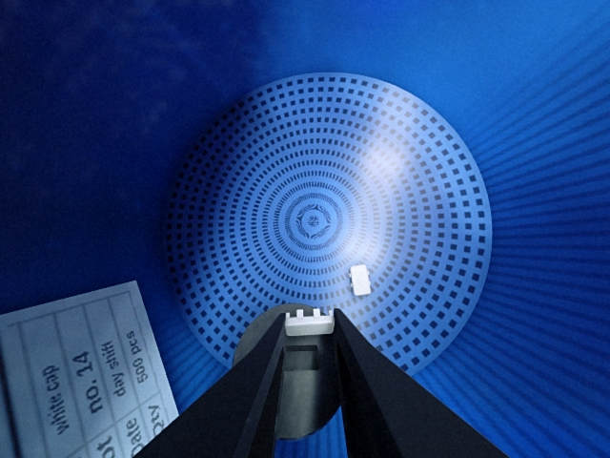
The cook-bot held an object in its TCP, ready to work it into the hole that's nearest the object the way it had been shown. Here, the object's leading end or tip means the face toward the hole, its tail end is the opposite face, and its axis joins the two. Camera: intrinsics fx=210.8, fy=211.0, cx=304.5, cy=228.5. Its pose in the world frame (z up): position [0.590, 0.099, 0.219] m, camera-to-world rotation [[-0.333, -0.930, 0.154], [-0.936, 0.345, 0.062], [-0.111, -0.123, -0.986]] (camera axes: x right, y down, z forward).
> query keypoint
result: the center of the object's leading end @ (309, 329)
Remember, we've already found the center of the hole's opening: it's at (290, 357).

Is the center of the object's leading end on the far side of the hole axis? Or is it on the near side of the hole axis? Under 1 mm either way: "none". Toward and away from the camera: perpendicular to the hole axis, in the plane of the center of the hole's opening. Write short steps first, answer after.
Leading end at (309, 329), hole at (290, 357)
Gap along the axis ≈ 2.7 mm
Pushed straight in, it lands at (309, 331)
Its miss has a component of 24.6 px to the far side
Scale that way ≈ 2.12 px/mm
Offset = 24.6 / 2.12 = 11.6 mm
=> far side

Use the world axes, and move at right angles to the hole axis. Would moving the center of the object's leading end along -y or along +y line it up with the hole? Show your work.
Move right ≈ -10.3 mm, along [-0.26, -0.95, -0.16]
Move to the far side ≈ -11.6 mm, along [0.78, -0.12, -0.61]
y: -10.3 × -0.95 + -11.6 × -0.12 = 11.2 mm
=> +y

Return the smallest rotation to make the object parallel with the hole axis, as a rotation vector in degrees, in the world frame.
[0, -1, 0]

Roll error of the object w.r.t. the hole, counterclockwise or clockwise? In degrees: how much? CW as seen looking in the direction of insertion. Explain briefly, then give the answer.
Across its leading end, its midline runs from (288, 330) to (330, 328)
Matched to the hole, that would run from (288, 329) to (330, 328)
So it's rolled about 1° counterclockwise
=> 1° counterclockwise

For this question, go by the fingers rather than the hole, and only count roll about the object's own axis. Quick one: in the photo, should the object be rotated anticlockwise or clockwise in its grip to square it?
It should be rotated clockwise in its grip.

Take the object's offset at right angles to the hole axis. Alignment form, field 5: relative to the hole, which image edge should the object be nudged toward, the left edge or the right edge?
Left edge

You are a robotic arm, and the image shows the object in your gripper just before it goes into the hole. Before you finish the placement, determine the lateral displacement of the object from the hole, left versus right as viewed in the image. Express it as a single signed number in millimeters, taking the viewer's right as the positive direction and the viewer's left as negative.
+10.3 mm

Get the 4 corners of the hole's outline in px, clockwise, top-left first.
(263, 346), (318, 344), (320, 369), (260, 371)

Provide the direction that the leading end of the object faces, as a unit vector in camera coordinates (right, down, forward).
[0.01, 0.73, 0.68]

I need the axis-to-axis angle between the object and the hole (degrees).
1
